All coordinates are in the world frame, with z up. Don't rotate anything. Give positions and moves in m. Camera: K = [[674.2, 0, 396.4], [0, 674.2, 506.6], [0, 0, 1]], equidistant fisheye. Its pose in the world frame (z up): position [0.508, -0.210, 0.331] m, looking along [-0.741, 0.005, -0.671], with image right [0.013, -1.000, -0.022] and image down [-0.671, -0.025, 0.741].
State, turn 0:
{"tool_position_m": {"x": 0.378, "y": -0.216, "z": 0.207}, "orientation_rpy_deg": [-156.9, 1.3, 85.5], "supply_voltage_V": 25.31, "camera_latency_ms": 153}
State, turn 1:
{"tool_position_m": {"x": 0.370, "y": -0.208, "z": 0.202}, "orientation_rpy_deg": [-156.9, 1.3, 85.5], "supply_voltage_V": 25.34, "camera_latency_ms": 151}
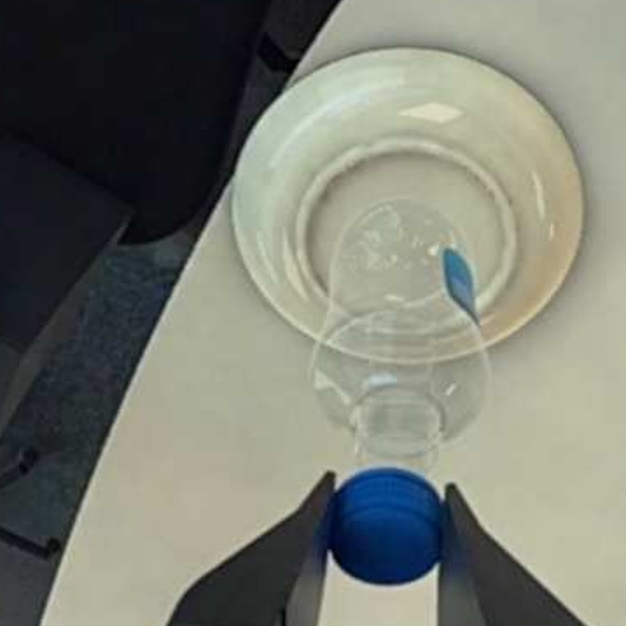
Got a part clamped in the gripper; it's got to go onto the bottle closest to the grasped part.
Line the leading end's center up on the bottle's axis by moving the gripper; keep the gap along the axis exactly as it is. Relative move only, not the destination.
{"x": -0.002, "y": -0.002, "z": 0.000}
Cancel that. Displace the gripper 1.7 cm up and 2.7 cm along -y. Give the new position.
{"x": 0.370, "y": -0.235, "z": 0.219}
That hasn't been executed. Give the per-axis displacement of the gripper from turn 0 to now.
{"x": -0.008, "y": 0.008, "z": -0.005}
